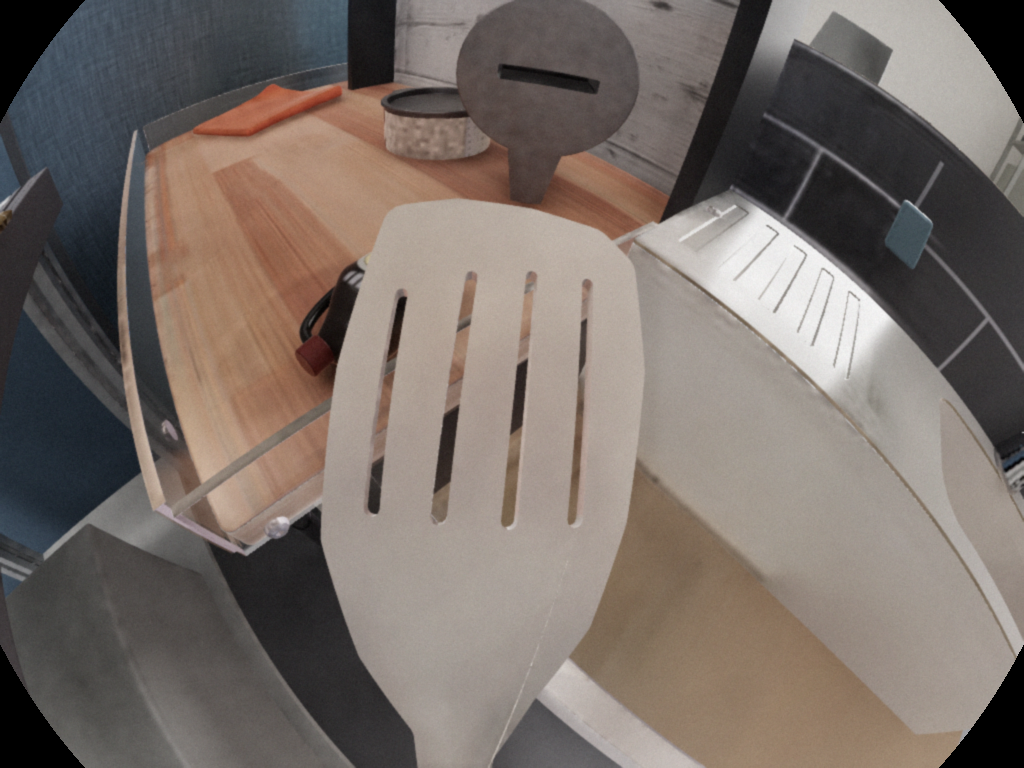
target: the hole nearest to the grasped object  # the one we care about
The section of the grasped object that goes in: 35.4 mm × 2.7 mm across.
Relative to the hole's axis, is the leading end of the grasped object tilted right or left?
Right
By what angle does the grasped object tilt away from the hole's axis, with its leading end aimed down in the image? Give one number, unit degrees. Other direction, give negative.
-19
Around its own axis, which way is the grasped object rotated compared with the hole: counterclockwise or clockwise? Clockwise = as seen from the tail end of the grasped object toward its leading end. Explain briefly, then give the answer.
Across its leading end, its midline runs from (430, 198) to (595, 226)
Matched to the hole, that would run from (430, 201) to (597, 223)
So it's rolled about 3° clockwise
Answer: Clockwise
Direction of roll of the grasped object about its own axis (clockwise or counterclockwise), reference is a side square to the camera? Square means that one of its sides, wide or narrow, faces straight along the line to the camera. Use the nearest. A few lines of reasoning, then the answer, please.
Across its leading end, its midline runs from (430, 198) to (595, 226)
Square to the camera, that would run from (431, 204) to (598, 220)
So it's rolled about 6° clockwise
Answer: Clockwise
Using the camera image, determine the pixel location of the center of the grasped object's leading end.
(515, 210)
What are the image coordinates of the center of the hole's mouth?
(548, 78)
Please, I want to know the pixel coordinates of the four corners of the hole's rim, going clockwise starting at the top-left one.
(498, 63), (600, 81), (596, 95), (496, 78)
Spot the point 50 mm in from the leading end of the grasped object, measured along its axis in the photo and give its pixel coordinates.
(478, 607)
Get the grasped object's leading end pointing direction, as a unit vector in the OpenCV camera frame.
[0.08, -0.96, 0.28]
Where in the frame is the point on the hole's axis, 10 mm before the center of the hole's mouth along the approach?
(549, 82)
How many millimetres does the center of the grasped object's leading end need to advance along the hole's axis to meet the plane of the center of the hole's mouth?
Unclear from nearly end-on: about 111 to 129 mm. A side view would help.
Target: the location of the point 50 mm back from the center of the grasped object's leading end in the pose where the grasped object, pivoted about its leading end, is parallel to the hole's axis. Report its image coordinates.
(485, 635)
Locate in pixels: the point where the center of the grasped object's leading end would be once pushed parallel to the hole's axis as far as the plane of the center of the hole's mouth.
(525, 75)
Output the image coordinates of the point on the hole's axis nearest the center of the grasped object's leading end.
(576, 216)
